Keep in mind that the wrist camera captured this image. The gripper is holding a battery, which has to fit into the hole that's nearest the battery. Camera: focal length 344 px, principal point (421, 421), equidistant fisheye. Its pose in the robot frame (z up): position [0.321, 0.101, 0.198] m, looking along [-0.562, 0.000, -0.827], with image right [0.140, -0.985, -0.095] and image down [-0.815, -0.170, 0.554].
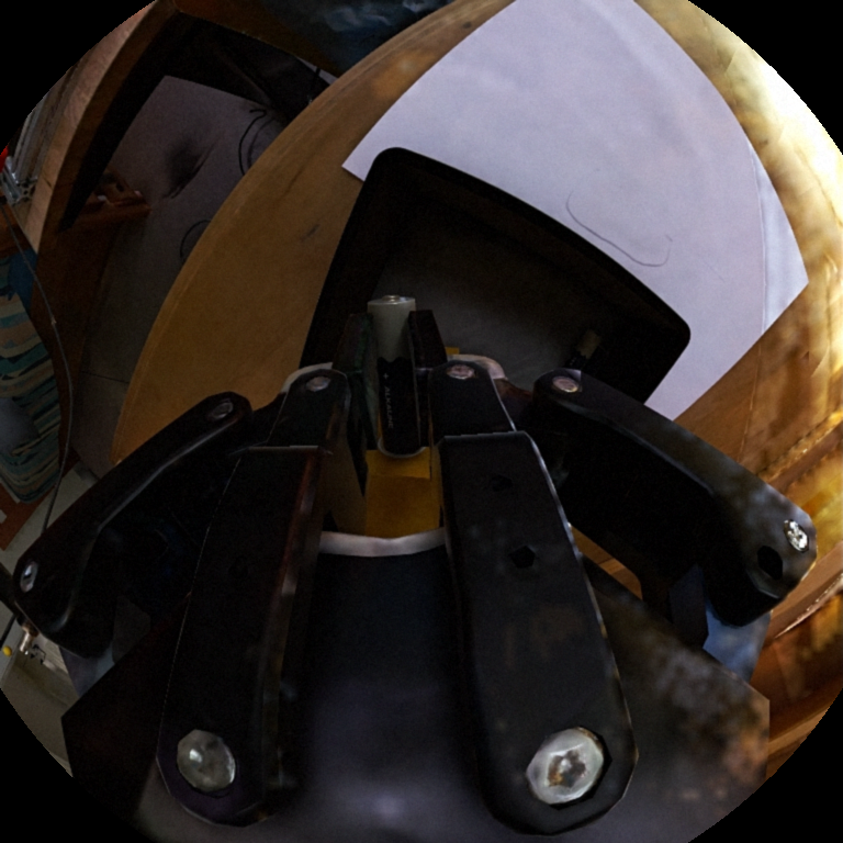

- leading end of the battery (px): (403, 444)
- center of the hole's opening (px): (402, 441)
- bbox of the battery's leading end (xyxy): [382, 434, 423, 455]
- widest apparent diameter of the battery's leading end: 40 px
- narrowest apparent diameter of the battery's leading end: 20 px
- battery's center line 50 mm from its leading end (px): (390, 297)
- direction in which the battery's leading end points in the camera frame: [0.05, 0.89, 0.45]
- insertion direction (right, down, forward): [0.03, 0.83, 0.55]
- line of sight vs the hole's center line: 53.2 degrees
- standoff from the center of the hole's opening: 3 mm
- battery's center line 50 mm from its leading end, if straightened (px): (392, 300)
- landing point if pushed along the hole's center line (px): (403, 450)

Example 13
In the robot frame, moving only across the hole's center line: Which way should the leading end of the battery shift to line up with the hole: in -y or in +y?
+y

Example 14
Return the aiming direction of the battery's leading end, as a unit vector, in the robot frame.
[-0.97, -0.20, 0.12]

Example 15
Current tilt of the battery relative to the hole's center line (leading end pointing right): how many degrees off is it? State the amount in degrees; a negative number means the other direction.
0.5

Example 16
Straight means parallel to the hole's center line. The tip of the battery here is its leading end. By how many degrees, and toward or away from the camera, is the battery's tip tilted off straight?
7.1 degrees, toward the camera.

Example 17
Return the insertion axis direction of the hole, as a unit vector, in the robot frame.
[-0.98, -0.17, 0.00]

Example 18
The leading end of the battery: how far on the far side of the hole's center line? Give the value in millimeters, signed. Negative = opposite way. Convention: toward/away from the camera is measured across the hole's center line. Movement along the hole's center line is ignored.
-5

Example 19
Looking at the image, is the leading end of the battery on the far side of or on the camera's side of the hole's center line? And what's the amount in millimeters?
camera's side, 5 mm
